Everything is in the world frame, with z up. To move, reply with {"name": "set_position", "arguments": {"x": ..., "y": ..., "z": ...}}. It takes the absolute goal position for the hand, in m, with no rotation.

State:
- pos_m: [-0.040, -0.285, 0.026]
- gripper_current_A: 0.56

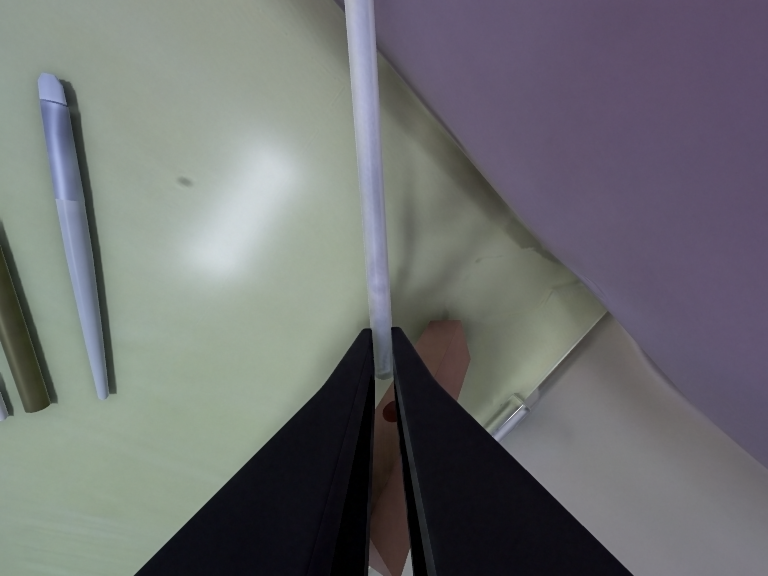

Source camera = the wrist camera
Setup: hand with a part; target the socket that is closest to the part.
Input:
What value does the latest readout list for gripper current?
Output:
0.56 A
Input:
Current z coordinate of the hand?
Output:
0.026
